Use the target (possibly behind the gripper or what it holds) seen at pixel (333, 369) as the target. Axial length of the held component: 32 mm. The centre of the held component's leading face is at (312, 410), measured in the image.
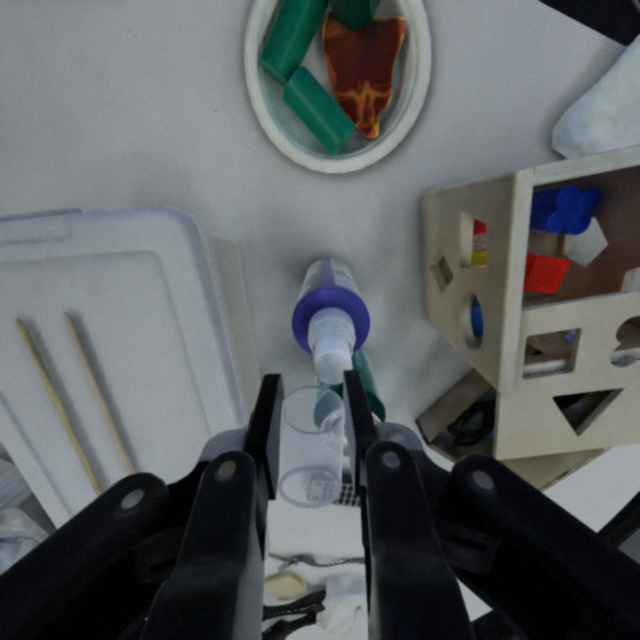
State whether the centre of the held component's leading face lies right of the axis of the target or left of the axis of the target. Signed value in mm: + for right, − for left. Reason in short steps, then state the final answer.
Leading end at (312, 410), target at (333, 369)
Gap along the axis ≈ 17.4 mm
Pushed straight on, it lands at (314, 384)
Its miss has a component of 18.7 px left
Scale that way ≈ 2.18 px/mm
Offset = 18.7 / 2.18 = 8.6 mm
Answer: -8.6
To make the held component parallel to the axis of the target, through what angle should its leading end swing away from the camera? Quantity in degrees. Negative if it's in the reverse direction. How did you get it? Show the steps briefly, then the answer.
If it were straight, the held component would be seen about 40° from end-on
It's seen about 45° from end-on
Its tail end leans 45 - 40 = 5° away from the camera, so its leading end points towards the camera
Answer: 5
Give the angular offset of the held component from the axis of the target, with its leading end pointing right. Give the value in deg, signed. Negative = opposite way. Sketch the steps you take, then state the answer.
Leading end at (312, 410)
30 mm back along its center line: (310, 484)
If it were straight, that would be at (308, 479)
The difference has a component of 1.2 px right
At about 3.36 px/mm, that's 1.2 / 3.36 = 0.4 mm
Its tail end leans asin(0.4 / 30) = 1° that way, so its leading end points left
Answer: -1
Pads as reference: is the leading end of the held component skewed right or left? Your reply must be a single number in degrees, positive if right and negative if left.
2
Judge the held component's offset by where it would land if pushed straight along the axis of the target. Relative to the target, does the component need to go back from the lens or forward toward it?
Forward toward the lens, 8.3 mm.
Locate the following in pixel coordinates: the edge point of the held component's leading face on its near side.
(312, 384)
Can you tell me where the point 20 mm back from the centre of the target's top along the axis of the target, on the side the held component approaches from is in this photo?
(334, 397)
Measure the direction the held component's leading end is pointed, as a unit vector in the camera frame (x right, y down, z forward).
[0.00, -0.43, 0.90]
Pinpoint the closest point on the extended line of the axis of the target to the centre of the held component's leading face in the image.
(334, 393)
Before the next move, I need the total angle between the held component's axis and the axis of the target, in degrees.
4°
